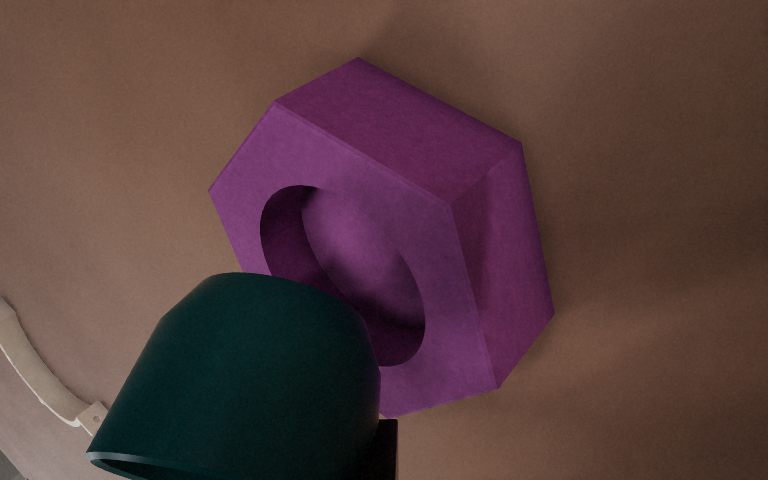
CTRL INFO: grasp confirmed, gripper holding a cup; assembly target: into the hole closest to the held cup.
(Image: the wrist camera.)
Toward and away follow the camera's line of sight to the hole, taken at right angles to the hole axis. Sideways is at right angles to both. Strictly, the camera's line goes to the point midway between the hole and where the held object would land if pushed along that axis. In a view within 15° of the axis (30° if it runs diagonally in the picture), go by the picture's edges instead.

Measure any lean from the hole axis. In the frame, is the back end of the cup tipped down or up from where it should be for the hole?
down
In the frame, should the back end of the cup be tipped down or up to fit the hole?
up
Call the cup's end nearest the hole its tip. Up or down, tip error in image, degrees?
Up 33.0°
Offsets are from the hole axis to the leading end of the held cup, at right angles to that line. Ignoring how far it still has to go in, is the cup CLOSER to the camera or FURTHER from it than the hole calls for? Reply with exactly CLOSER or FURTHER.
FURTHER
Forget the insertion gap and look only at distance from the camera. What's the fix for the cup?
Move it toward the camera.
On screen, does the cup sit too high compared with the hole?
Yes
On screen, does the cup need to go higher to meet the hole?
No
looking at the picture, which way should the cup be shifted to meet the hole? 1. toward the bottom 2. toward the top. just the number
1
